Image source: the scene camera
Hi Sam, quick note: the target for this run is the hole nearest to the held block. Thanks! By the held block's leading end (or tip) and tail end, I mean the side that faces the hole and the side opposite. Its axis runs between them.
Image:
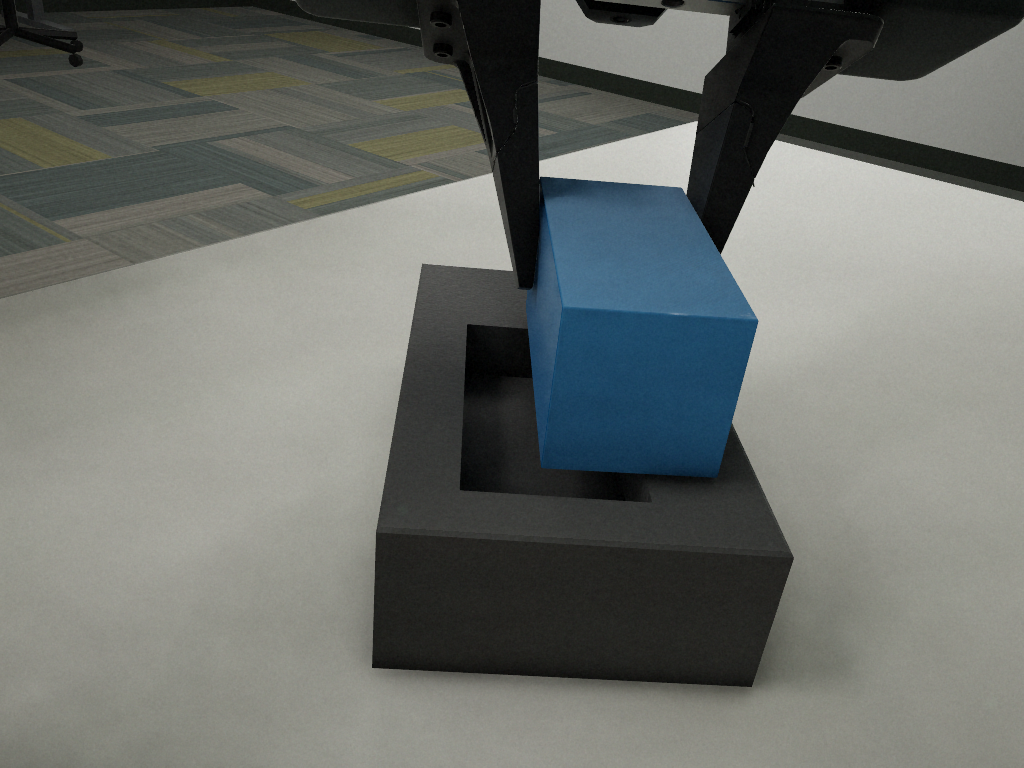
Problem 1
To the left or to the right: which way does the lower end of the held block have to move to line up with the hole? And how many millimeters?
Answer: left, 15.1 mm
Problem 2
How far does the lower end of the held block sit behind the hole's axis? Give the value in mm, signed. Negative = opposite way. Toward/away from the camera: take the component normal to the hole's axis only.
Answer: 10.4
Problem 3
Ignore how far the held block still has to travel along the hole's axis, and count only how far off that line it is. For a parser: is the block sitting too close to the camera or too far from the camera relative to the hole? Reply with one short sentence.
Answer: It is too far from the camera.
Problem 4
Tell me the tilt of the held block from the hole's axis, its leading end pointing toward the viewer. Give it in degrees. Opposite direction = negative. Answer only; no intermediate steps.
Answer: -2
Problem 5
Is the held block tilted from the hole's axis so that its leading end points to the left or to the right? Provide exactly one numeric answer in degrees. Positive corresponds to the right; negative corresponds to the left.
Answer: 0
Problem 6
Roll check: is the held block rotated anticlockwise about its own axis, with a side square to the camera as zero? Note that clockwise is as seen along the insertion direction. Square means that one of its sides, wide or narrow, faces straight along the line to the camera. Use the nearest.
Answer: yes
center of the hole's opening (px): (545, 399)
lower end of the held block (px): (607, 380)
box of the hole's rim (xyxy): [459, 324, 652, 502]
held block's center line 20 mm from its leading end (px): (619, 311)
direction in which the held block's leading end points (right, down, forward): [-0.09, 0.85, 0.52]
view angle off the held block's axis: 60 deg
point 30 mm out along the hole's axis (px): (560, 291)
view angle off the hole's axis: 60 deg
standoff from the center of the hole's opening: 2.8 mm
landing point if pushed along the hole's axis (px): (606, 389)
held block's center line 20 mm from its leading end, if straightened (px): (619, 310)
